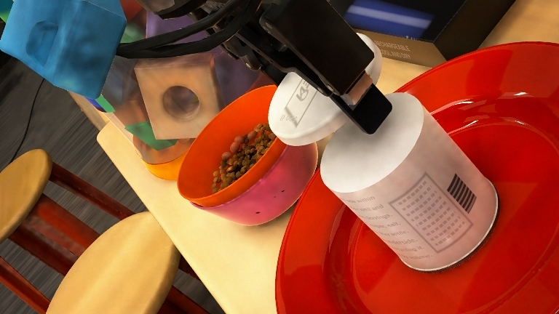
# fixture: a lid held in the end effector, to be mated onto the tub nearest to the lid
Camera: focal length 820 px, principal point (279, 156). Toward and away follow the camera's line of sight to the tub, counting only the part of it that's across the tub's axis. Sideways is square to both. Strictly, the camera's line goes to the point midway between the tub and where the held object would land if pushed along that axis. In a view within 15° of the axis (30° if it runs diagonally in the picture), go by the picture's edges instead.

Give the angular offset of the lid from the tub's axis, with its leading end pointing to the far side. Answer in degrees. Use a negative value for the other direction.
0.5

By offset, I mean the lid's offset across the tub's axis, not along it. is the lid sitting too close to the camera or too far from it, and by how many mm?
too far from the camera, 25 mm

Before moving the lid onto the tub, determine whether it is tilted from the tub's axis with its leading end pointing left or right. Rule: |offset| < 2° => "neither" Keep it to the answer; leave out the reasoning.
neither

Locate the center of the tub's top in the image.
(369, 141)

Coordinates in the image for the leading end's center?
(327, 92)

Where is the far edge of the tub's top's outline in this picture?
(347, 117)

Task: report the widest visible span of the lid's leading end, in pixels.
134 px

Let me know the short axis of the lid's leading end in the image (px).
66 px

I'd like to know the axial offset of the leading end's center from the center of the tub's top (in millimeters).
29 mm

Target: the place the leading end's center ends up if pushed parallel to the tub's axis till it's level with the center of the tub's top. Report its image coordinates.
(356, 123)

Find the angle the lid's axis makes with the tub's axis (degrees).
1.0°
